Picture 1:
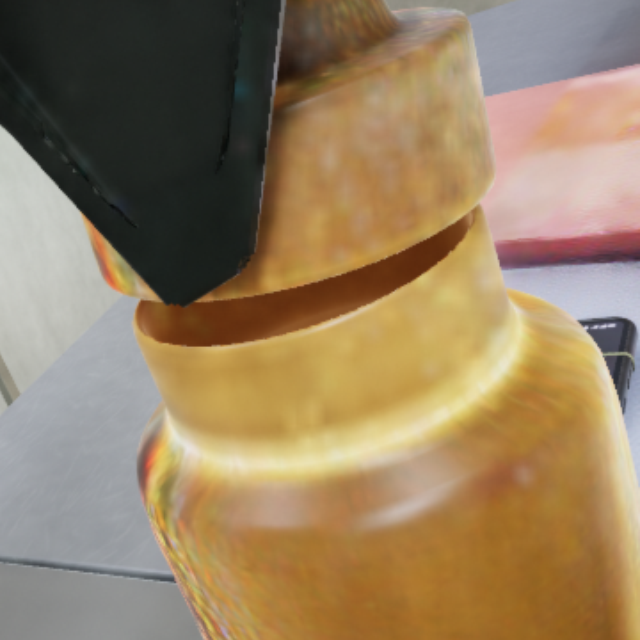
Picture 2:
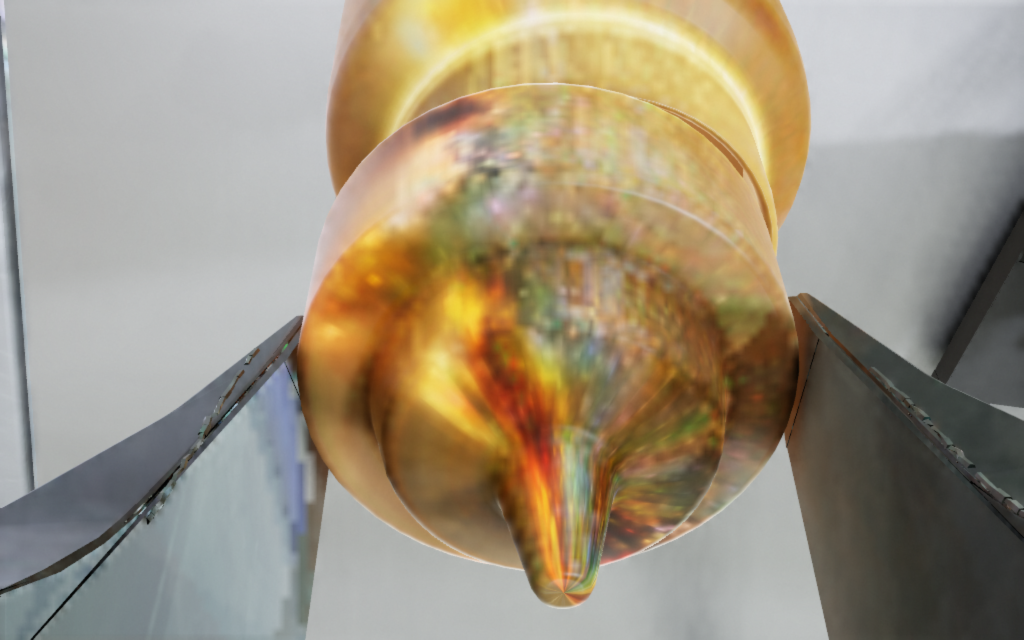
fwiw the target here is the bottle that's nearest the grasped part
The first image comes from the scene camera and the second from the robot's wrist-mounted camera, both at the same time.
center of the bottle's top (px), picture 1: [293, 257]
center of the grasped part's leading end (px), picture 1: [284, 216]
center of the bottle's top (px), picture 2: [580, 264]
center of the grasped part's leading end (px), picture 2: [543, 291]
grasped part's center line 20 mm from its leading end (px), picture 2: [547, 389]
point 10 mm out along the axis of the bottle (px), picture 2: [585, 313]
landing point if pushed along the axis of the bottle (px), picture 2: [541, 268]
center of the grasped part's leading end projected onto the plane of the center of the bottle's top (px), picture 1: [294, 244]

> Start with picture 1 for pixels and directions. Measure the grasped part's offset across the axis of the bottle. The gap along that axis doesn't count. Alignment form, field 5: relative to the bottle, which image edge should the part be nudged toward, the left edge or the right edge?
Left edge

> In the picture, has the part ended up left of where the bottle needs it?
No

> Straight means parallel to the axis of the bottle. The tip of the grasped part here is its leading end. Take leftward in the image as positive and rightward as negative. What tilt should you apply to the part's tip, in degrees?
-5°

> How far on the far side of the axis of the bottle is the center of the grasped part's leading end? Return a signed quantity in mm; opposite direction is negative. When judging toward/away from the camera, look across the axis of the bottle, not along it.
5

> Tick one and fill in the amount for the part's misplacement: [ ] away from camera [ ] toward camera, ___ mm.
Away from camera, 5 mm

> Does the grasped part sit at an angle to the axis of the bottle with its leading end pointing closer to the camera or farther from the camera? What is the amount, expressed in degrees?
0°

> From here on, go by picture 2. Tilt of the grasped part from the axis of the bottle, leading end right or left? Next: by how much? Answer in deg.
1° right

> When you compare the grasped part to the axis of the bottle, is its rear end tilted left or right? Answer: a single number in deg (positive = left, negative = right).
1
